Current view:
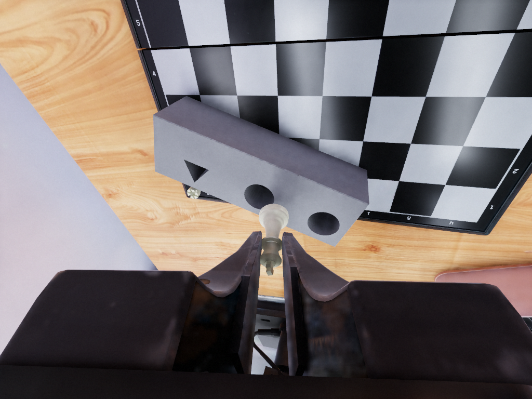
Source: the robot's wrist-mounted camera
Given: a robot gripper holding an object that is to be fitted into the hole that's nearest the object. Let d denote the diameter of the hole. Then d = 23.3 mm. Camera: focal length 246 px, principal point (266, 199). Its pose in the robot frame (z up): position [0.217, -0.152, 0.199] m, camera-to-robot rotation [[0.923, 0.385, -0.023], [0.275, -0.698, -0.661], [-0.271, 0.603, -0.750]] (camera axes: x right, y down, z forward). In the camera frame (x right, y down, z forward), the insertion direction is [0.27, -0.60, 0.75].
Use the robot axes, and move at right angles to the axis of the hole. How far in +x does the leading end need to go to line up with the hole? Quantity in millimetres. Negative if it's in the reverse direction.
-14.7
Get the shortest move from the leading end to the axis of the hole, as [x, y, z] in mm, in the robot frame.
[-14.7, -6.3, 0.0]
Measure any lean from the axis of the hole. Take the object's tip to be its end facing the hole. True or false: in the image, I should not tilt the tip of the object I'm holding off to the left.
True
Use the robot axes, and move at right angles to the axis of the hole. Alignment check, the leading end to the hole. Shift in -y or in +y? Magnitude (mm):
6.3 mm -y
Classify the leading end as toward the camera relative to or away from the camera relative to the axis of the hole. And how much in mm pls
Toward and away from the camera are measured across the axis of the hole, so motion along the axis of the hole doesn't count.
6.6 mm toward
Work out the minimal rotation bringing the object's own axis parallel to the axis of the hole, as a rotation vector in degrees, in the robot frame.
[3, -11, 0]
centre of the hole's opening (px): (259, 197)
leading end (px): (274, 214)
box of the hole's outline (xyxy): [244, 184, 274, 209]
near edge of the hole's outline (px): (263, 185)
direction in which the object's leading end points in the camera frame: [0.08, -0.63, 0.77]
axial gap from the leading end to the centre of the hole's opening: 17.4 mm
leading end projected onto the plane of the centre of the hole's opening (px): (279, 199)
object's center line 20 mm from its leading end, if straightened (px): (265, 235)
